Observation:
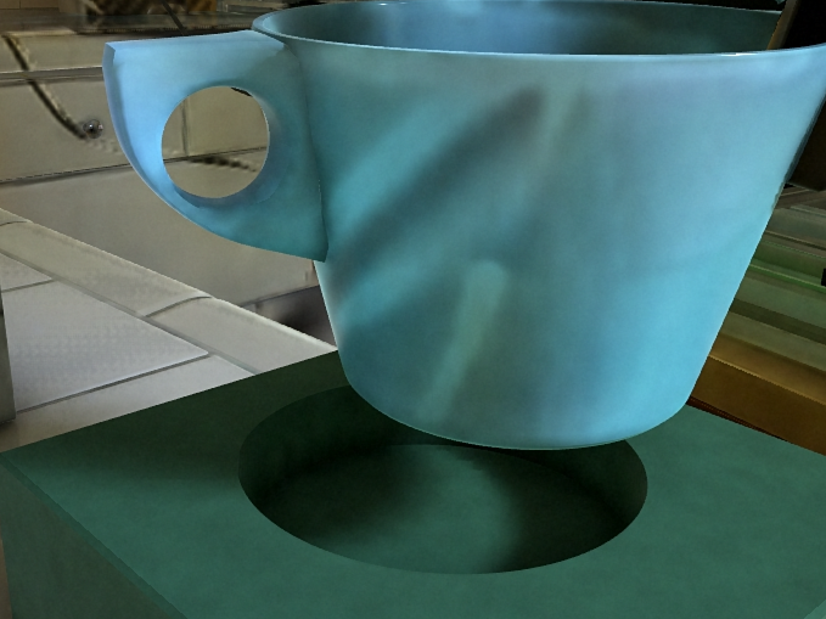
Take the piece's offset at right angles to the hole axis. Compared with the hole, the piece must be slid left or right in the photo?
Left
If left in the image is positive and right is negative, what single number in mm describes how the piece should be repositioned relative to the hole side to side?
+13.0 mm
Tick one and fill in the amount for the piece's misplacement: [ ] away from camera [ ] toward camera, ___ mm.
Away from camera, 9.8 mm
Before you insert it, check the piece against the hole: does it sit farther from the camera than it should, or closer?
Farther
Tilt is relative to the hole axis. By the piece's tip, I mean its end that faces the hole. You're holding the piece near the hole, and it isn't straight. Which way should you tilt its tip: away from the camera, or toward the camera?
toward
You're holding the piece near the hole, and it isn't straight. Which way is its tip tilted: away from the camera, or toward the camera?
away
